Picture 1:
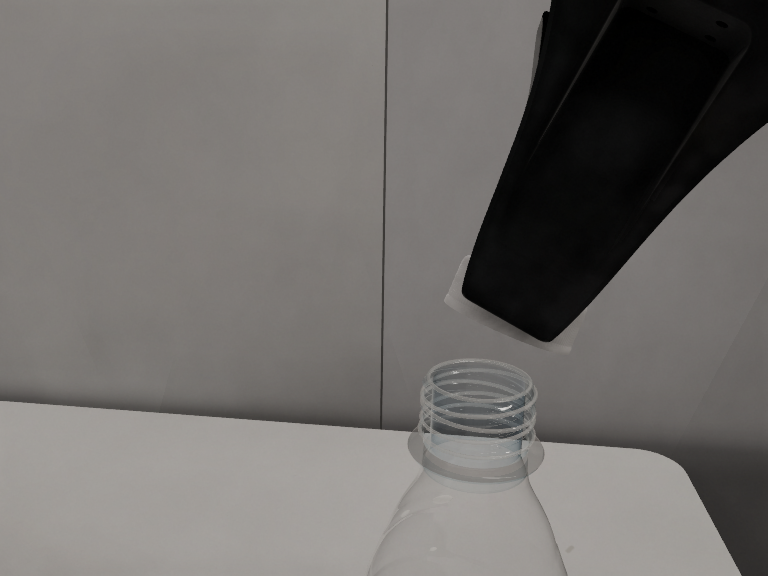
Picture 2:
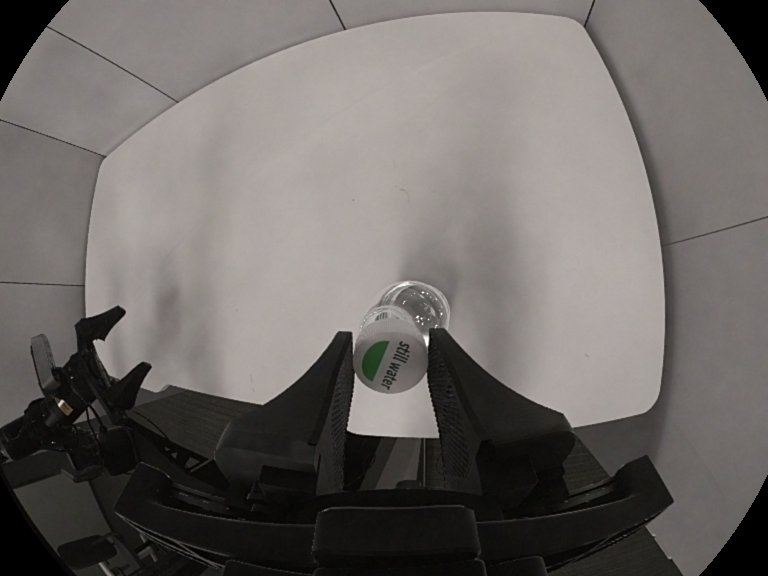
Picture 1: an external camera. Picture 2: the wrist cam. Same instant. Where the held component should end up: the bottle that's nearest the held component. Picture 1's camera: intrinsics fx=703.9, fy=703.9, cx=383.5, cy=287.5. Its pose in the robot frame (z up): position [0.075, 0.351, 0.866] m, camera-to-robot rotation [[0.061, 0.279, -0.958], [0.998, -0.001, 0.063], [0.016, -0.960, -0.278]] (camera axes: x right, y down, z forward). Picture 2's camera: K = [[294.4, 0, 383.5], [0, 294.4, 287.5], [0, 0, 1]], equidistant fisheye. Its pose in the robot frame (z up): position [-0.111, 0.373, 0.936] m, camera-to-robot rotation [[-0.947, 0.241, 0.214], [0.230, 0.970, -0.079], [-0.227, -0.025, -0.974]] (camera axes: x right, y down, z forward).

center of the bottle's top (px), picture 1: (479, 377)
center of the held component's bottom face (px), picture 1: (505, 326)
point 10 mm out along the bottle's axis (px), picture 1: (481, 337)
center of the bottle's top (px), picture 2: (383, 334)
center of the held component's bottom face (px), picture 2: (390, 350)
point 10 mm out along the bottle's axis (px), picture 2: (378, 337)
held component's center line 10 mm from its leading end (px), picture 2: (390, 362)
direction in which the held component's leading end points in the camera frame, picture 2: [0.02, -0.31, 0.95]
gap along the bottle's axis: 11.1 mm
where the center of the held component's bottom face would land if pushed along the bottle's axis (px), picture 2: (395, 346)
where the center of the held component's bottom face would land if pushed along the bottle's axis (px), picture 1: (502, 370)

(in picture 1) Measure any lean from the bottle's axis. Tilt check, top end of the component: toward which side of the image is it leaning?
Right

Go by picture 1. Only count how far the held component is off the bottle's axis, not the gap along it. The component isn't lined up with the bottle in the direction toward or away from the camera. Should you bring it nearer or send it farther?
Nearer

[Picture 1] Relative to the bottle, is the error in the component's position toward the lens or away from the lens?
Away from the lens

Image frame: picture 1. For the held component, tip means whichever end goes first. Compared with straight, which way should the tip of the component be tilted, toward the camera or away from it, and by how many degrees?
Away from the camera, 12°

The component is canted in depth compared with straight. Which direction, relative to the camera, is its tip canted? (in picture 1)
Toward the camera

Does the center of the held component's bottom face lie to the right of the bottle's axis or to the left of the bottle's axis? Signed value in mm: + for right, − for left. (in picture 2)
5.8

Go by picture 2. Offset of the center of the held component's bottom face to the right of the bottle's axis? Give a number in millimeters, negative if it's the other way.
5.8
